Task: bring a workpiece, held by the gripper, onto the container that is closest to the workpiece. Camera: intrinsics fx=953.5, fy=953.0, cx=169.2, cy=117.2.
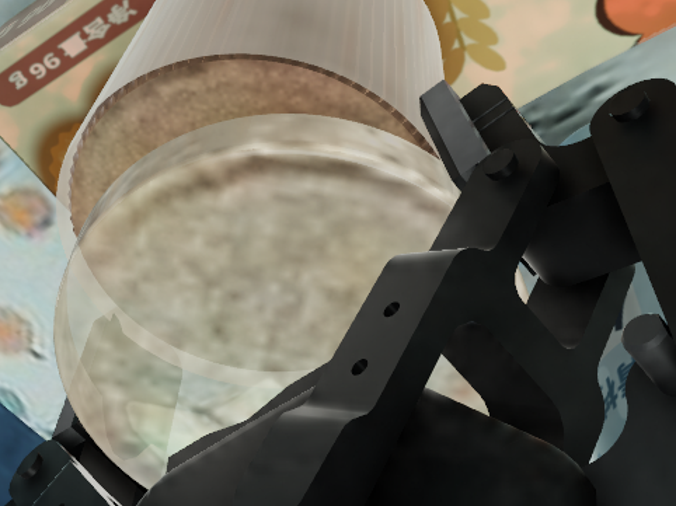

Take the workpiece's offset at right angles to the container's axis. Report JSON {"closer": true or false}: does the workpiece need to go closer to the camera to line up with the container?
{"closer": true}

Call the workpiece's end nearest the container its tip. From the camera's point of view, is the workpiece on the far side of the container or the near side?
The far side

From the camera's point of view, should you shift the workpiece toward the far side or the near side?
The near side

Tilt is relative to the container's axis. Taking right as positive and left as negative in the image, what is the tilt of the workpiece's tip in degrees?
-4.5°

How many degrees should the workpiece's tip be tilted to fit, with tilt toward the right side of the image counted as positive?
4.5°

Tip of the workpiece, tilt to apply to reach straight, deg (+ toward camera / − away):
5.6°

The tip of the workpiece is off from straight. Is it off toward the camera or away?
away

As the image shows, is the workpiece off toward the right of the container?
Yes
